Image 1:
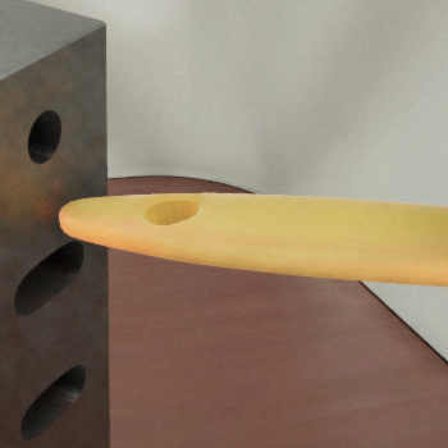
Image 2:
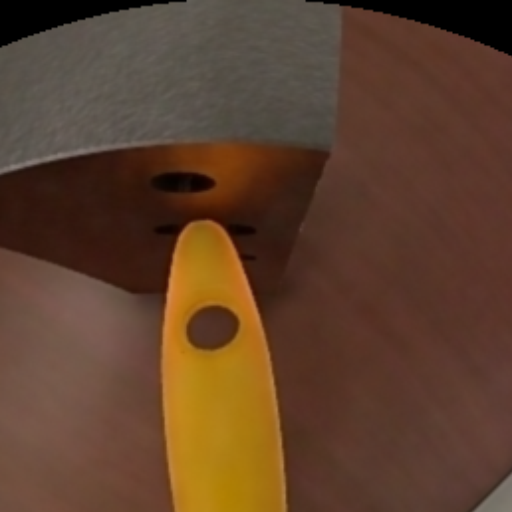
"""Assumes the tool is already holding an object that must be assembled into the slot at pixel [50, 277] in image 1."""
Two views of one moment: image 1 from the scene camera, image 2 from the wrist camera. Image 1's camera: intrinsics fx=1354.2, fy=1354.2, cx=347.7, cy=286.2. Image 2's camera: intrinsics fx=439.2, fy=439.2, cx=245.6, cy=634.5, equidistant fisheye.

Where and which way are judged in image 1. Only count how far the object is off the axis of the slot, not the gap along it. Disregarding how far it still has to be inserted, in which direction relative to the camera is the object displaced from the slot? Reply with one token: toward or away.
toward
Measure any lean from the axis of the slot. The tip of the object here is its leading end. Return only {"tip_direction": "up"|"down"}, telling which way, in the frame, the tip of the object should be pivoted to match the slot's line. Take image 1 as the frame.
{"tip_direction": "up"}
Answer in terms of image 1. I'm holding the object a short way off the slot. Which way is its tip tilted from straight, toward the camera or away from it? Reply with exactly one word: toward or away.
toward
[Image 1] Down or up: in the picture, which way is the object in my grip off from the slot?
up
